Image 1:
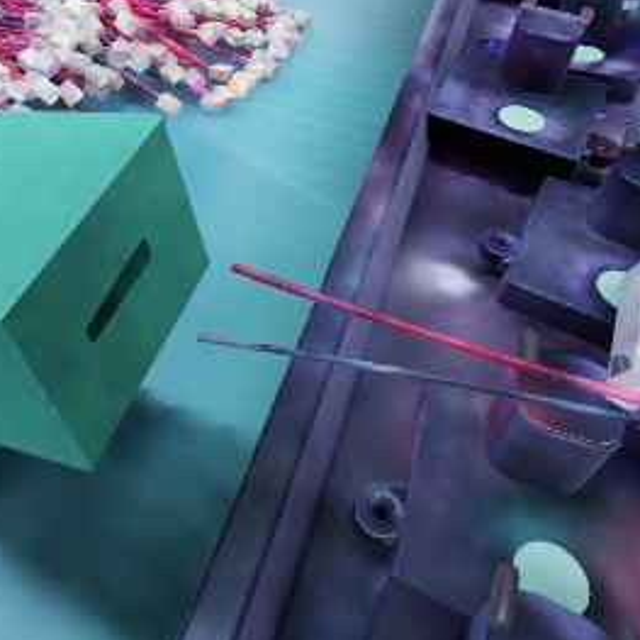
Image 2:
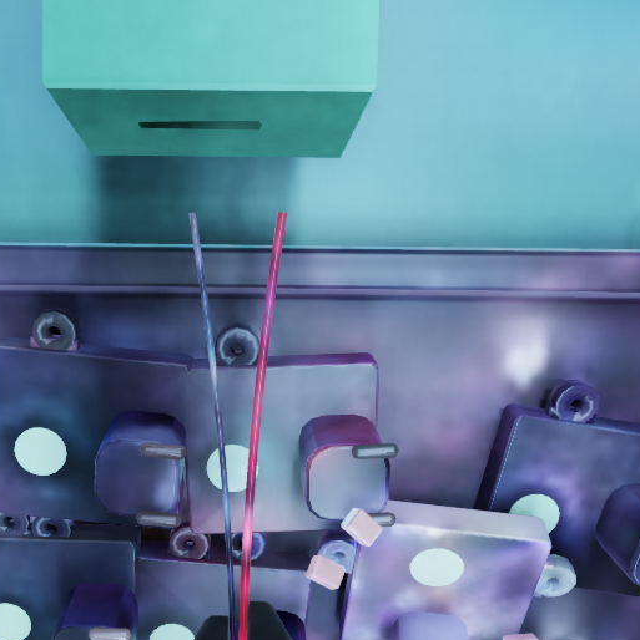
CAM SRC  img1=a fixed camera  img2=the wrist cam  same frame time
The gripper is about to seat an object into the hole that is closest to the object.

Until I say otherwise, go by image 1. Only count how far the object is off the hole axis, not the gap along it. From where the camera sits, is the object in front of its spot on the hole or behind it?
behind
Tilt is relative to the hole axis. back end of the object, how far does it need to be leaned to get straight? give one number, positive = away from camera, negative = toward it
-8°
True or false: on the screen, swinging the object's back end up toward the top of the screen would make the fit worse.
False
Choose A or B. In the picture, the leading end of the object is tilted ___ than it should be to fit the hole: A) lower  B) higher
B
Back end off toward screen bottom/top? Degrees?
Toward screen bottom, 6°
